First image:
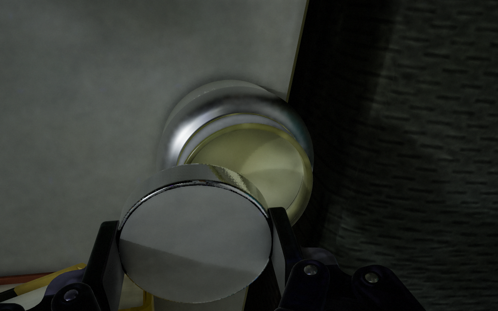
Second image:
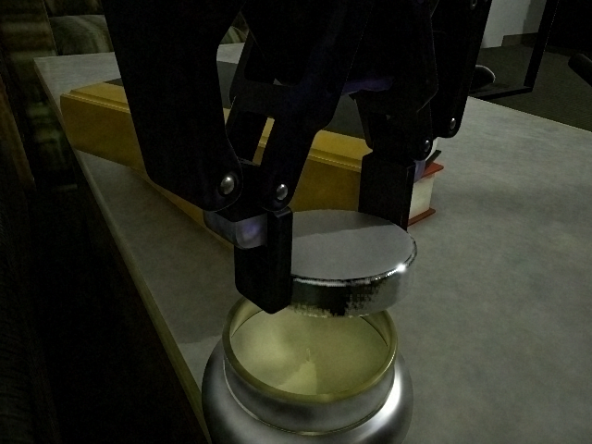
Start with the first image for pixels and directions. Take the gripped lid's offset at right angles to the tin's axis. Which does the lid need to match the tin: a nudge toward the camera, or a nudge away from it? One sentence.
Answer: It needs a nudge toward the camera.

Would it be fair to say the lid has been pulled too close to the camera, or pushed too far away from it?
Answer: pushed

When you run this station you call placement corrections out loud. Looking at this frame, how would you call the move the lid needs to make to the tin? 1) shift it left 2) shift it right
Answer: 2

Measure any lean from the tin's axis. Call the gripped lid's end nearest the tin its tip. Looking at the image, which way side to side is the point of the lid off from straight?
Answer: Right

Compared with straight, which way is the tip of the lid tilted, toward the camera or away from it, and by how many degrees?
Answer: Toward the camera, 6°

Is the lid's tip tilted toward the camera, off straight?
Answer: Yes.
